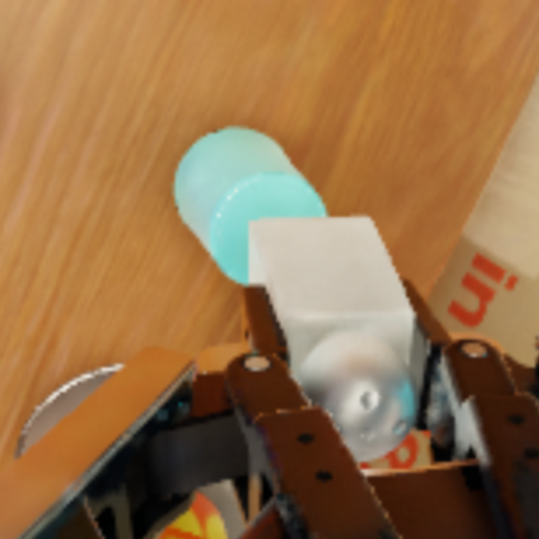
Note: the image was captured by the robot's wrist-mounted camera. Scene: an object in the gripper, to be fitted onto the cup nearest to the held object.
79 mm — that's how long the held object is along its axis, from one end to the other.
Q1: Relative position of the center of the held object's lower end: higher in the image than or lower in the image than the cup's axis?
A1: Lower

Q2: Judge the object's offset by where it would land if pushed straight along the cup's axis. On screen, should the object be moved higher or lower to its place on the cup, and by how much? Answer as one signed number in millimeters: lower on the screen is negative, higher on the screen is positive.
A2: +6.2 mm

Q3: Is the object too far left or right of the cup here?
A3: right

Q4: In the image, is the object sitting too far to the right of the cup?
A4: Yes

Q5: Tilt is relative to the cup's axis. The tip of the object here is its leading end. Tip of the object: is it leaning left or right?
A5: Right.

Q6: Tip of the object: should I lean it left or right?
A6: Left.

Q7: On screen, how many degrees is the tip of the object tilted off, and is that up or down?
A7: 3°, up

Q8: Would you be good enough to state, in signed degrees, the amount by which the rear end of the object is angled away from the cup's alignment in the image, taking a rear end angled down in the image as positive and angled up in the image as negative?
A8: +3°

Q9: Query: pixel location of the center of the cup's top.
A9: [271, 233]

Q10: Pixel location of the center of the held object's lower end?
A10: [309, 274]

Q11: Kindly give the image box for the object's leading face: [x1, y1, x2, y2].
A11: [248, 214, 371, 330]

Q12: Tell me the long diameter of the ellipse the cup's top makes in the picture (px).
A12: 121 px

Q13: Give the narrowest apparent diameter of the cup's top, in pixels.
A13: 111 px

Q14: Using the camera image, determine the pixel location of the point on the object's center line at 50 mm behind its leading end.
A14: [341, 359]

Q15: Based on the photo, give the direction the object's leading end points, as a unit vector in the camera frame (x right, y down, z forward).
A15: [0.01, -0.37, 0.93]

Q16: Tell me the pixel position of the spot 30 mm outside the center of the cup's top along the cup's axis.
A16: [295, 264]

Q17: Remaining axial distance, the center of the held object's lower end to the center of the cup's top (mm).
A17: Can't tell exactly at this size: roughly 19 to 42 mm. A closer look would settle it.

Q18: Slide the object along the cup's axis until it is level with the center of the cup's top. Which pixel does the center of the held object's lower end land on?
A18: [290, 251]

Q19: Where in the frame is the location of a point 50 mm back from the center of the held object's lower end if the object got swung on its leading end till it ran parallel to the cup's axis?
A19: [369, 348]
